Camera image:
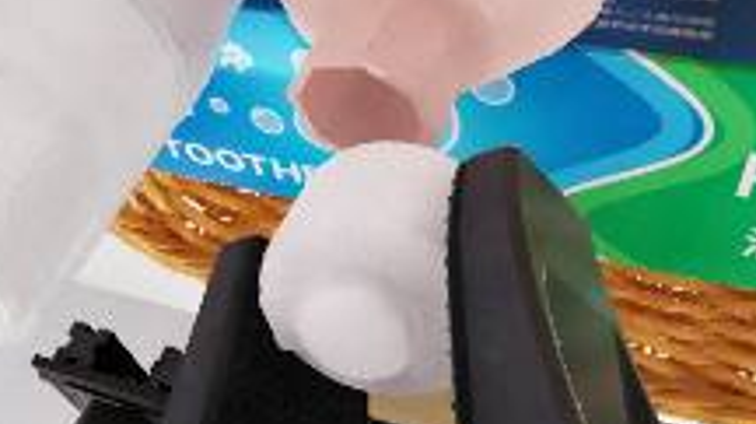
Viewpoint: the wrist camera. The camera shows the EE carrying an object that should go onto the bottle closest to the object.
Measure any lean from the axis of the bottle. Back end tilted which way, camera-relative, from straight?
Toward the camera.
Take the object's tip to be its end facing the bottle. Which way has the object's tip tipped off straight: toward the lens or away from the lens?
Away from the lens, by 19.8°.
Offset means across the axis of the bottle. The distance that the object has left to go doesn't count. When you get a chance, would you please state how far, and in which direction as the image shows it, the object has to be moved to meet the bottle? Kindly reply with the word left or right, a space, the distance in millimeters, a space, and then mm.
left 11 mm
